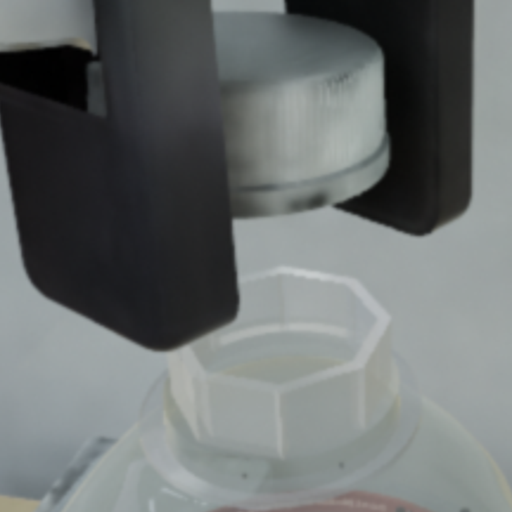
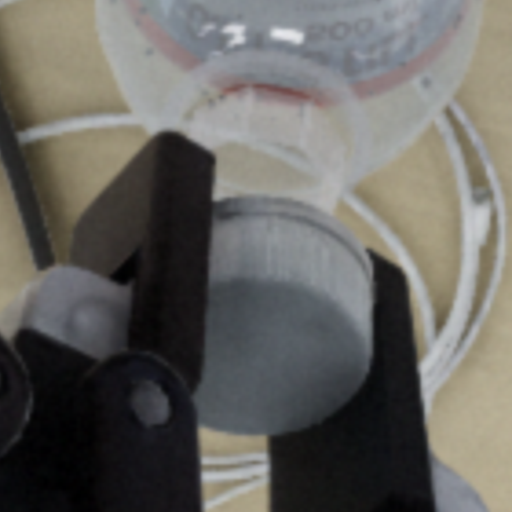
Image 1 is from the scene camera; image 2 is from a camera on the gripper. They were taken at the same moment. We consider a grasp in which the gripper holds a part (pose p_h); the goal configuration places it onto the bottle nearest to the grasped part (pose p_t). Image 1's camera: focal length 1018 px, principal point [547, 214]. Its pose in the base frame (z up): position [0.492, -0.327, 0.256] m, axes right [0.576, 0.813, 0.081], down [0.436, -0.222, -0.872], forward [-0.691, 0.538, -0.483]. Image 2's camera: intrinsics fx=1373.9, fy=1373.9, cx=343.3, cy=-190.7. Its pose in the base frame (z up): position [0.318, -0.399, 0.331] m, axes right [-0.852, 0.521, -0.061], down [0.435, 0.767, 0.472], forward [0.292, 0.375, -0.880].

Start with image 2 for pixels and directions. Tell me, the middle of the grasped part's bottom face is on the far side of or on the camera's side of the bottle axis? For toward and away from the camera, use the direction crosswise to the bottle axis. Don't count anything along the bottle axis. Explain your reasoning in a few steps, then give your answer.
Image 2: leading end at [257, 280], bottle at [256, 193]
Image 1: leading end at [243, 160], bottle at [280, 324]
Let g be the gap along the axis, d the offset away from image 2's camera, and s the offset to the right in image 2
s ≈ 1.8 mm
In image 2 it looks 10.3 mm out along the axis: 0.7 g + 0.72 d = 10.3
In image 1 it looks 16.6 mm out along the axis: 0.82 g - 0.19 d + 0.54 s = 16.6
Solving: g = 18.3 mm, d = -3.4 mm
Final answer: Camera's side

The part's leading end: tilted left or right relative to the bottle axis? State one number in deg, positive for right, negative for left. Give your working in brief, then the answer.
Leading end at [257, 280]
10 mm back along its center line: [254, 346]
If it were straight, that would be at [247, 346]
The difference has a component of 7.2 px right
At about 8.53 px/mm, that's 7.2 / 8.53 = 0.8 mm
Its tail end leans asin(0.8 / 10) = 5° that way, so its leading end points left
Final answer: -5
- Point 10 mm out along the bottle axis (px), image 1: [276, 244]
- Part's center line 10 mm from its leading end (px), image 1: [238, 64]
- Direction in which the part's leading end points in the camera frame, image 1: [-0.07, 0.91, 0.41]
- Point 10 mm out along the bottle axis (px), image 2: [247, 248]
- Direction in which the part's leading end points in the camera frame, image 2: [-0.03, -0.47, 0.88]
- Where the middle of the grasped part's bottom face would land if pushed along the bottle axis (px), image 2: [272, 176]
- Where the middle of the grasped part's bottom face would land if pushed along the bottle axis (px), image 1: [254, 311]
